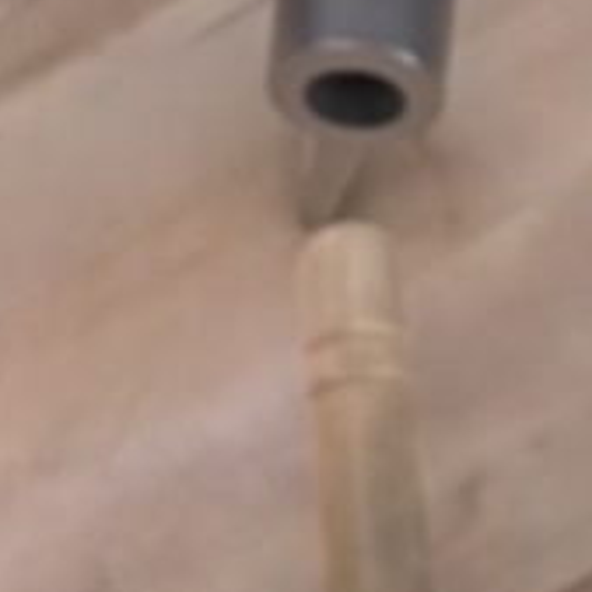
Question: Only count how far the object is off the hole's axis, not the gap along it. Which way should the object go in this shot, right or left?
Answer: It should go left.

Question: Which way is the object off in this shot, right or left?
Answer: It's off to the right.

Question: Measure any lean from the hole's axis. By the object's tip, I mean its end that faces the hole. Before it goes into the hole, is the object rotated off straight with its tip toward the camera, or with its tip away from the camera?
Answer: It's rotated with its tip away from the camera.

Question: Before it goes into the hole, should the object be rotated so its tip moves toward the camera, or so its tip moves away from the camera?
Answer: It should be rotated so its tip moves toward the camera.

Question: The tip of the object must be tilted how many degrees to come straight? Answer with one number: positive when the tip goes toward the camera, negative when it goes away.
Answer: +12°

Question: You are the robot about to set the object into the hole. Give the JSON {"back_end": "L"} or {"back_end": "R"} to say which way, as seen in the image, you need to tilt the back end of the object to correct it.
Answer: {"back_end": "L"}

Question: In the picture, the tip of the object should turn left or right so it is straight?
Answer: right

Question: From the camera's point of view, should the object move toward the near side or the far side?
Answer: Toward the far side.
